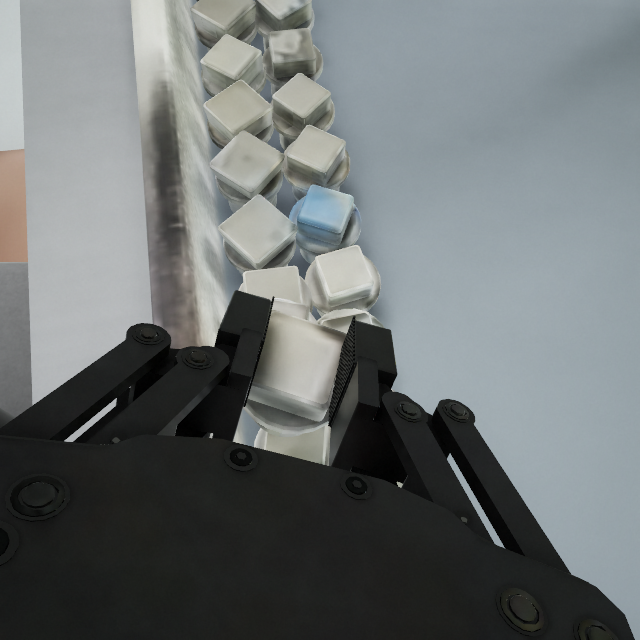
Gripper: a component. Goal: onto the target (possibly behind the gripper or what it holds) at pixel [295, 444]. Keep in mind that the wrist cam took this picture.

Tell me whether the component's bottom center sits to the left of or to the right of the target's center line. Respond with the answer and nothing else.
left
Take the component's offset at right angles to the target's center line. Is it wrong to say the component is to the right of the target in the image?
Yes
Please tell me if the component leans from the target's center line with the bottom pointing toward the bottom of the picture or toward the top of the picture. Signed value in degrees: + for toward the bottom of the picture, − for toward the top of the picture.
5
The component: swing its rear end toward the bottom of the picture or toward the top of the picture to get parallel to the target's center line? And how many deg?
down, 5 deg
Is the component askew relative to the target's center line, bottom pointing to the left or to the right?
left
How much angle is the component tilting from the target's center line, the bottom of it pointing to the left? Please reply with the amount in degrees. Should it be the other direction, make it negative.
7
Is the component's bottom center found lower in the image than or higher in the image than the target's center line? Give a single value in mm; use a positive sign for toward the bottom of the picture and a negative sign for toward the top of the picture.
-4.8
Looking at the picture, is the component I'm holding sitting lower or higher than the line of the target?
higher
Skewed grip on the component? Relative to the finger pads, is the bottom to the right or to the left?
right
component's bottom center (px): [285, 401]
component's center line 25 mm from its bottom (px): [296, 362]
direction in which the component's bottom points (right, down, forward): [-0.15, 0.47, 0.87]
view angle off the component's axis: 21 deg
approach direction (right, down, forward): [-0.02, 0.40, 0.92]
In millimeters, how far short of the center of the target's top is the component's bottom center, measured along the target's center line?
Unclear when looking along the axis: about 18 to 37 mm. A side view would help.
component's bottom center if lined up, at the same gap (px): [294, 420]
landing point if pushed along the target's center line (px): [288, 428]
